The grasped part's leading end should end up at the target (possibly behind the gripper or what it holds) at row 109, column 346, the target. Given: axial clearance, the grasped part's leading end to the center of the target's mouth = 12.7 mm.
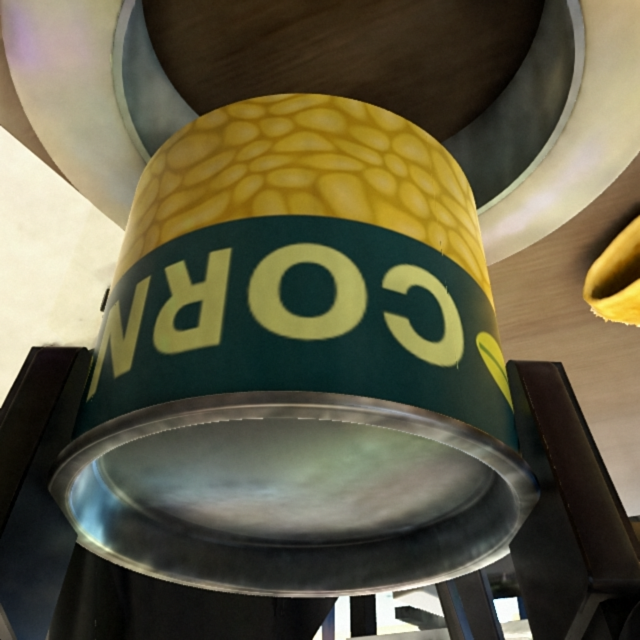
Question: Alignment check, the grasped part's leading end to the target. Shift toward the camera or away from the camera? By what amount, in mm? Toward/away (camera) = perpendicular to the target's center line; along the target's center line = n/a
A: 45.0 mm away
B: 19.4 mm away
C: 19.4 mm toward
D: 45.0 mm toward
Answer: C
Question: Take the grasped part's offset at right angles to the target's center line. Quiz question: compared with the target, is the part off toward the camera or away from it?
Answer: Away from it
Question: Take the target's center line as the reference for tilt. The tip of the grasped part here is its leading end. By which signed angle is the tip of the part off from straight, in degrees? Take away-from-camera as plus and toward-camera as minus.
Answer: +5°
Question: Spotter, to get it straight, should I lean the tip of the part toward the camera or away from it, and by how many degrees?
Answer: Toward the camera, 5°
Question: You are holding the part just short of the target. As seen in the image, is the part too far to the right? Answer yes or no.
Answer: No
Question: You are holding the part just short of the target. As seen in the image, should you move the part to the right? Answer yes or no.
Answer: Yes
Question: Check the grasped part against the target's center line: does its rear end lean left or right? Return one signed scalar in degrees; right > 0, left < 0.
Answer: -1
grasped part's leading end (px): [305, 238]
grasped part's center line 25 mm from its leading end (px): [301, 346]
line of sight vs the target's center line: 40 degrees
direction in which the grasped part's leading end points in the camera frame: [0.01, -0.79, 0.61]
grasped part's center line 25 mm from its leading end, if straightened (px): [304, 352]
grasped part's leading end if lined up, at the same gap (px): [348, 161]
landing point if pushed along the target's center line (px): [305, 189]
